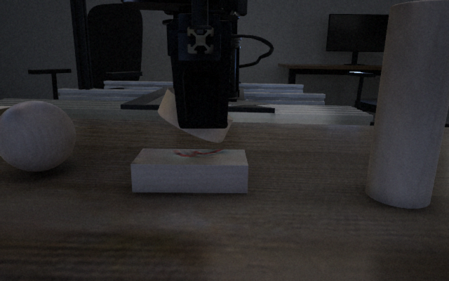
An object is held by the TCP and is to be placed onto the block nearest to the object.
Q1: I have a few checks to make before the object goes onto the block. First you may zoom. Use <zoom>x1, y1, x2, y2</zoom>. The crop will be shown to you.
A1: <zoom>100, 71, 310, 281</zoom>
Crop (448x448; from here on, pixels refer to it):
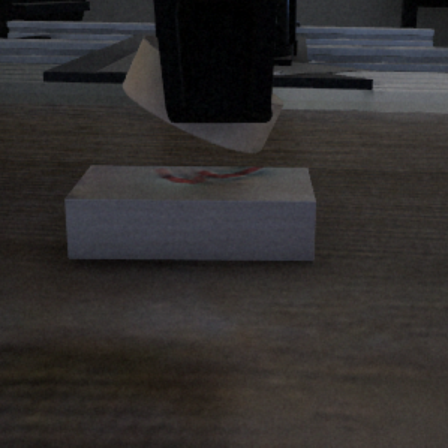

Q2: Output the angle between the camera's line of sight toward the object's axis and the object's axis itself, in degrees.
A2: 79 deg

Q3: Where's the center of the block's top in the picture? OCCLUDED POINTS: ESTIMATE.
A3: (195, 181)

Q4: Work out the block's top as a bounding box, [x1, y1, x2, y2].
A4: [61, 164, 317, 201]

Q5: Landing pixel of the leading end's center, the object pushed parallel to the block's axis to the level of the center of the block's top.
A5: (193, 164)

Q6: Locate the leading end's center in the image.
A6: (192, 118)

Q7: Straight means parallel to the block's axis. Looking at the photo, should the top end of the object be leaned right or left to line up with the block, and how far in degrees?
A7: Left, 25°

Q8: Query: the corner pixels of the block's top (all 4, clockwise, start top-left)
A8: (90, 164), (308, 166), (317, 201), (61, 199)

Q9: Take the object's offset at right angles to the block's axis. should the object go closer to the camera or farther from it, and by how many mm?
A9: closer to the camera, 16 mm

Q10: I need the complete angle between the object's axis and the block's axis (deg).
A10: 25 deg
